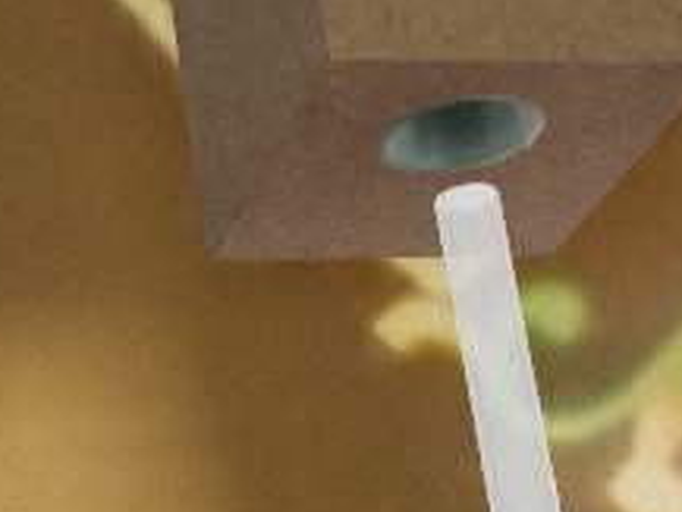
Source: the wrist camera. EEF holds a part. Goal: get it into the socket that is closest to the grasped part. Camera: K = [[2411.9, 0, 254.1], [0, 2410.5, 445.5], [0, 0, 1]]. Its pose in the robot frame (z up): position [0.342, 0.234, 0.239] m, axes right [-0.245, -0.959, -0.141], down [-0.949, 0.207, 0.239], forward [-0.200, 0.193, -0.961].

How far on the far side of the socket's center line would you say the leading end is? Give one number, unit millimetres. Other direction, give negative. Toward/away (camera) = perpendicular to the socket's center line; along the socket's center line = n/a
+5
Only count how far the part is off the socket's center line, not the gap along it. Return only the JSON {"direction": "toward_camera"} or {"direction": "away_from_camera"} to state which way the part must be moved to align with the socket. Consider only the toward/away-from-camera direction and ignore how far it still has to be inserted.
{"direction": "toward_camera"}
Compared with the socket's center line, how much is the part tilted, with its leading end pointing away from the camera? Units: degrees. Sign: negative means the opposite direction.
-0.5
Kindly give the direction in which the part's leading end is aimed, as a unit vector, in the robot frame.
[0.86, 0.00, -0.51]
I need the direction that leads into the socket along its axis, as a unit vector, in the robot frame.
[0.86, 0.00, -0.51]
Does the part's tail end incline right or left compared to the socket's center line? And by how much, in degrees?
Right, 0.3°
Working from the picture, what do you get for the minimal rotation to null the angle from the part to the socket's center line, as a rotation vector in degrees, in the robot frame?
[0, 1, 0]
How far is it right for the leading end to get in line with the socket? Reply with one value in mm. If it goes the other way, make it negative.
0
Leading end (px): [466, 197]
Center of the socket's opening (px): [460, 135]
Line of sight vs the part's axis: 66.8°
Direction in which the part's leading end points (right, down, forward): [-0.14, -0.94, 0.31]
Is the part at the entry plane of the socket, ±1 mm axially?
No
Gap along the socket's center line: 3 mm
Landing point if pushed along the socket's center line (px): [460, 162]
